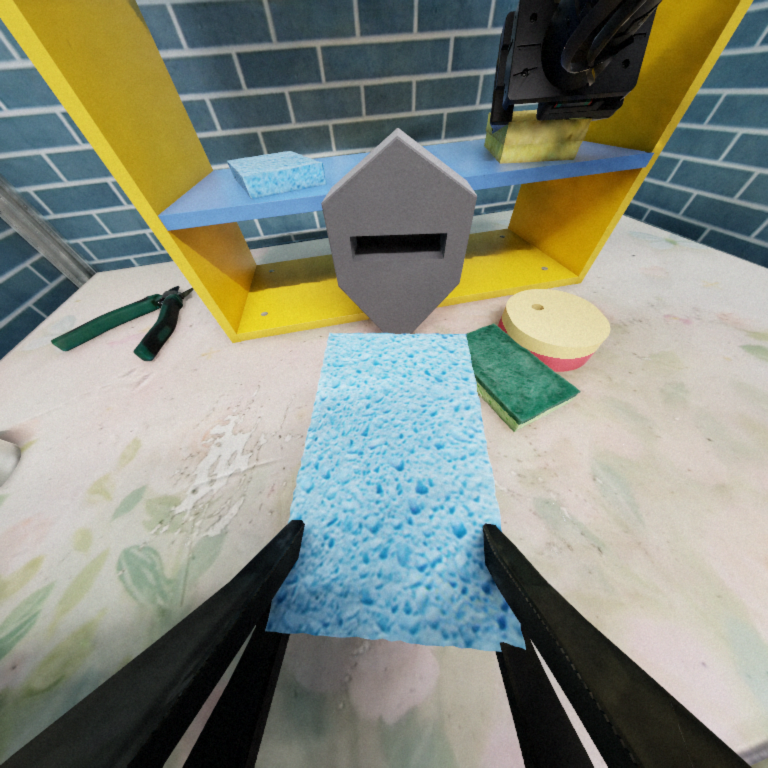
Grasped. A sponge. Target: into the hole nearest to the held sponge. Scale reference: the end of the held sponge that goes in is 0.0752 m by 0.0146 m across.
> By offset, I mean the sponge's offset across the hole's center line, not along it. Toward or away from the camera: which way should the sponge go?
Toward the camera
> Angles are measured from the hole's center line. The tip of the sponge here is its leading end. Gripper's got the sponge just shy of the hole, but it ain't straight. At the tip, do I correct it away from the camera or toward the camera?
Away
